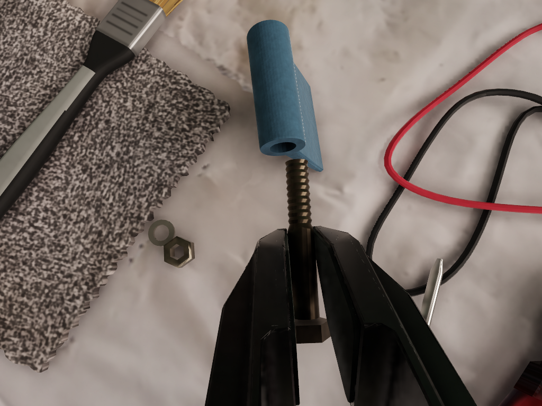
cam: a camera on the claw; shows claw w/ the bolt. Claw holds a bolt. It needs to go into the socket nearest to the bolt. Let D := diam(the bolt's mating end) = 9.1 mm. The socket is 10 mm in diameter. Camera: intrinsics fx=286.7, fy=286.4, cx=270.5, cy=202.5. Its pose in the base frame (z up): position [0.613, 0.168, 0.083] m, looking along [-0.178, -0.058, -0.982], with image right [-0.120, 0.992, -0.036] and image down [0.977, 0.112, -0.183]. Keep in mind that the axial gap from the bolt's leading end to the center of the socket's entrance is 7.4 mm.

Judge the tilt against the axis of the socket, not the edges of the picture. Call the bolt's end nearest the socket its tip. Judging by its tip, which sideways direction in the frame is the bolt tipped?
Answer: Right
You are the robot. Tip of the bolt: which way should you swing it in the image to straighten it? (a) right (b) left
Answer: b
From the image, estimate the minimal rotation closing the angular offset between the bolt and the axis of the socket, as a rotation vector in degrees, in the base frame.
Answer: [0, 0, 4]
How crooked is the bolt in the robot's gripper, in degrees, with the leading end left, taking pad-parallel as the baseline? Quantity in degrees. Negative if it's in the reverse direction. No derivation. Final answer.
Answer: -2
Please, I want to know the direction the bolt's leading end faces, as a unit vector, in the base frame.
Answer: [-0.99, -0.16, 0.00]
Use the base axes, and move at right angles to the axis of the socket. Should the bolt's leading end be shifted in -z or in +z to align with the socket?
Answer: -z
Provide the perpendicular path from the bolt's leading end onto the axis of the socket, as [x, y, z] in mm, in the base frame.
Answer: [1.0, -3.9, -2.8]
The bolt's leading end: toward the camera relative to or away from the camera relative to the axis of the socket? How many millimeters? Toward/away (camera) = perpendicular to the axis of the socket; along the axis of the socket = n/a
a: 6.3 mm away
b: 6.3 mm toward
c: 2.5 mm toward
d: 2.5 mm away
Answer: c
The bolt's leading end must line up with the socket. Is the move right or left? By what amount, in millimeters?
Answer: 4.2 mm left
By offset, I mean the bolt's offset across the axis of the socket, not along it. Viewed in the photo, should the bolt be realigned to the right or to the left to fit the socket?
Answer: Left
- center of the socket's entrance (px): (282, 147)
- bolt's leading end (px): (296, 162)
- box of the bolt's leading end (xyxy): [284, 158, 308, 166]
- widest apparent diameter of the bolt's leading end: 23 px
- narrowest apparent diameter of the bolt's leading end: 7 px
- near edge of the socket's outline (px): (281, 142)
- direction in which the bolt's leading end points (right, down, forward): [-0.04, -0.98, 0.18]
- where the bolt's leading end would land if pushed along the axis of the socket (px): (293, 143)
